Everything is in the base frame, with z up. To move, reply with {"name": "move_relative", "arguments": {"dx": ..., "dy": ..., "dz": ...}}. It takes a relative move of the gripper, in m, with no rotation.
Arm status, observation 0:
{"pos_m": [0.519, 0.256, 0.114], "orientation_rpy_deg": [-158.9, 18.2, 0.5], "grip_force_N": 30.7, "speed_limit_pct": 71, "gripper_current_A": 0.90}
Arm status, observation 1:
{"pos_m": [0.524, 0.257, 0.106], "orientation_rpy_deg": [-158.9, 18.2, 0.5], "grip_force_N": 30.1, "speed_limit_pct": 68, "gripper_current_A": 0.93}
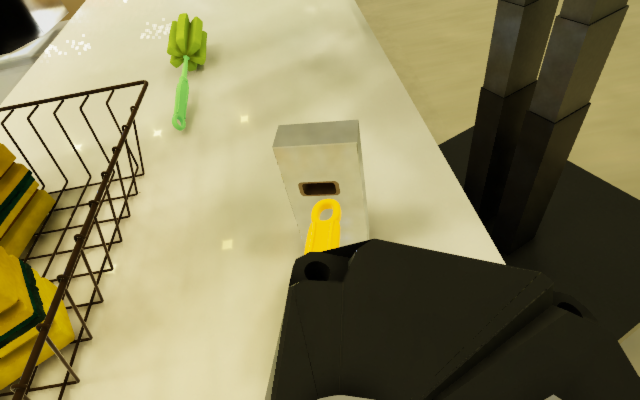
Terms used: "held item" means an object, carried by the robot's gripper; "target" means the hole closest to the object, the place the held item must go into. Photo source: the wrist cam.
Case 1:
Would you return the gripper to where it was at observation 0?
{"name": "move_relative", "arguments": {"dx": -0.005, "dy": -0.001, "dz": 0.008}}
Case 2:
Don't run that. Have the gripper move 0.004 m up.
{"name": "move_relative", "arguments": {"dx": 0.000, "dy": 0.000, "dz": 0.004}}
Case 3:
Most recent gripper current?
0.93 A
